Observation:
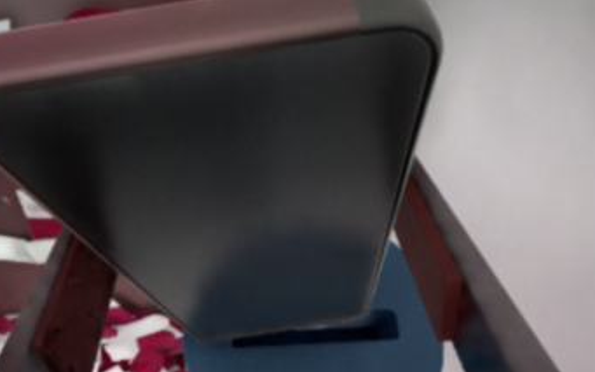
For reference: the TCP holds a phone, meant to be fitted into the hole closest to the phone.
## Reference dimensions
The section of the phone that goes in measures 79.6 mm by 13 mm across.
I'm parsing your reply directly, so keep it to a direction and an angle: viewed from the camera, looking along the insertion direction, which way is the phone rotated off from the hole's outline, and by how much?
counterclockwise 4°

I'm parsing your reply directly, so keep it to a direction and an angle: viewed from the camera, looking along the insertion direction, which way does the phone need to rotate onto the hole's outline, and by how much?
clockwise 4°

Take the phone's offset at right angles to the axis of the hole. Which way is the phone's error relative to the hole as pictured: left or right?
Left

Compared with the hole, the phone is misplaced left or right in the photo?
Left

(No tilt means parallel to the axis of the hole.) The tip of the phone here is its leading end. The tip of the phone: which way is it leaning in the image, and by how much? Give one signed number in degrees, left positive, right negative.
-10°

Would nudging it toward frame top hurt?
Yes

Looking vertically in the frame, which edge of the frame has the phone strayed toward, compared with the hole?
The top edge
